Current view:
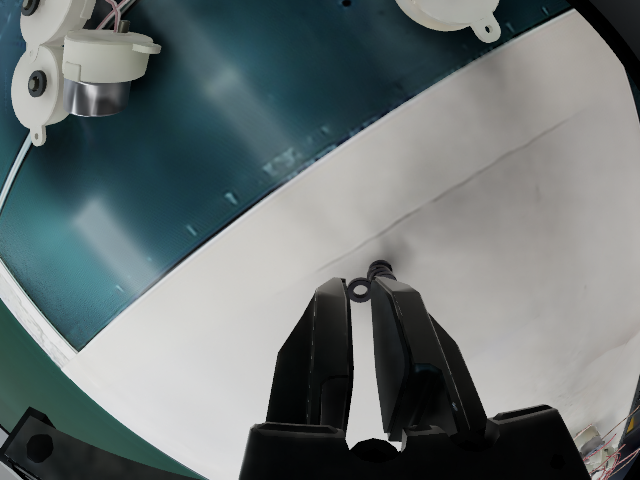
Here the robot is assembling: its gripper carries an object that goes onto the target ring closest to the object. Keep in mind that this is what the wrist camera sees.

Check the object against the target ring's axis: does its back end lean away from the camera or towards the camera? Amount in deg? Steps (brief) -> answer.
If it were straight, the object would be seen about 34° from end-on
It's seen about 32° from end-on
Its back end leans 34 - 32 = 2° towards the camera, so its leading end points away from the camera
Answer: Towards, 2°
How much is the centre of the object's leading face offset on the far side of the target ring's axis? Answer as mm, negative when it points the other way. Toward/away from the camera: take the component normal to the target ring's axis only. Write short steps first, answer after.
Leading end at (360, 288), target ring at (385, 285)
Gap along the axis ≈ 5.4 mm
Pushed straight on, it lands at (359, 280)
Its miss has a component of 10.0 px towards the camera
Scale that way ≈ 2.29 px/mm
Offset = 10.0 / 2.29 = 4.4 mm
Answer: -4.4
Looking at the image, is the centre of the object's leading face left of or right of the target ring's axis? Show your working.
Leading end at (360, 288), target ring at (385, 285)
Gap along the axis ≈ 5.4 mm
Pushed straight on, it lands at (359, 280)
Its miss has a component of 24.4 px left
Scale that way ≈ 2.74 px/mm
Offset = 24.4 / 2.74 = 8.9 mm
Answer: Left
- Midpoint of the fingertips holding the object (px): (360, 283)
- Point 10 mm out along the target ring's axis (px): (389, 300)
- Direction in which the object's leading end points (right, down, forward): [0.04, -0.40, 0.92]
